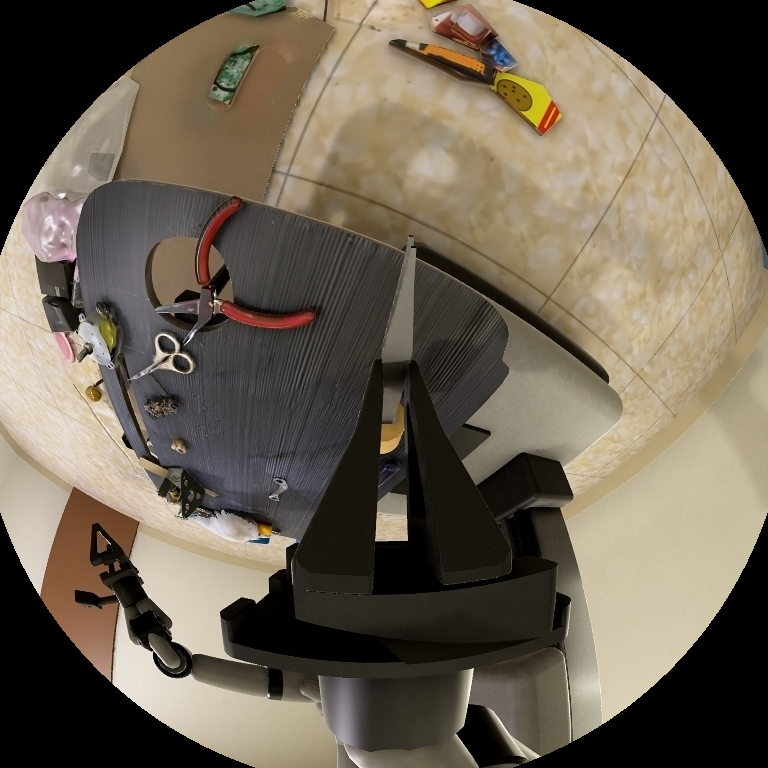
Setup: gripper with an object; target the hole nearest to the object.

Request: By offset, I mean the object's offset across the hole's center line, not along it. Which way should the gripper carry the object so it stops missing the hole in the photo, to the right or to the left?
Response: It should carry it to the left.
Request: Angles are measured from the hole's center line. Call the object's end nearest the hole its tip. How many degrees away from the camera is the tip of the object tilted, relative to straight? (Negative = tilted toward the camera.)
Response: -4°
